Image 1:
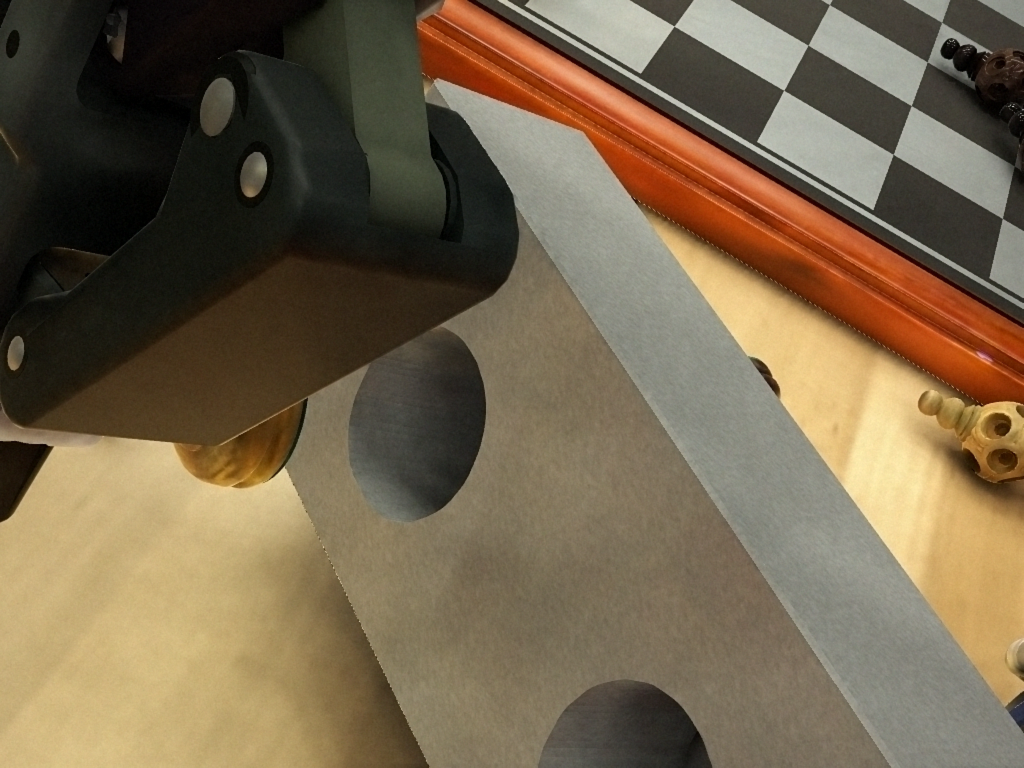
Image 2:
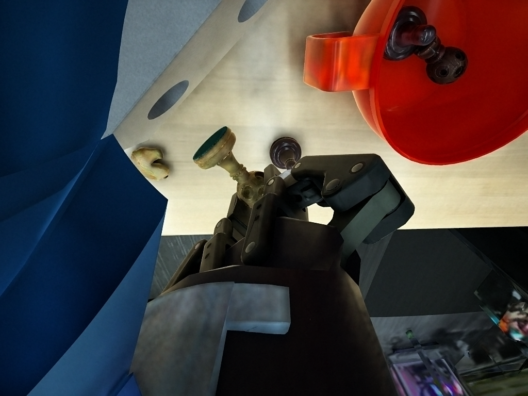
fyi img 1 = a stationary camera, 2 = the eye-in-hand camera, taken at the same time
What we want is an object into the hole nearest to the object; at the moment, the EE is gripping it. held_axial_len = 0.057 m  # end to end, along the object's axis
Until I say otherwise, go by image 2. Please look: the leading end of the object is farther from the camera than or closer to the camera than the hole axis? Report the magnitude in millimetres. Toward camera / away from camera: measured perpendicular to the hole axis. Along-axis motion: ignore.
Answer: 3 mm closer
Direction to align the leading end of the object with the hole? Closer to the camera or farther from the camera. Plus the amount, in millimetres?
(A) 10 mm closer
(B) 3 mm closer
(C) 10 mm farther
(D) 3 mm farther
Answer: D
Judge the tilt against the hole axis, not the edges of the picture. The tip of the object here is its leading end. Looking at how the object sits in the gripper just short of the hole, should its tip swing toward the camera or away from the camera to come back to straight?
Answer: Its tip should swing 11° away from the camera.
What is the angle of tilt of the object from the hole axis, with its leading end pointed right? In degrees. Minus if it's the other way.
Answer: 0
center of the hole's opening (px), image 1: (414, 424)
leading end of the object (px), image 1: (263, 387)
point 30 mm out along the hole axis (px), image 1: (272, 399)
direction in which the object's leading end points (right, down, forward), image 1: [0.82, 0.06, 0.57]
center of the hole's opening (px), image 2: (169, 100)
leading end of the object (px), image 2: (209, 142)
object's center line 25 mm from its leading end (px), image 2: (235, 169)
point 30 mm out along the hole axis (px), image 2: (204, 137)
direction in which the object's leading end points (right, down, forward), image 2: [-0.63, -0.65, -0.43]
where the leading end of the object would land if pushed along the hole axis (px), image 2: (168, 99)
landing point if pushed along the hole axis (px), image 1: (425, 417)
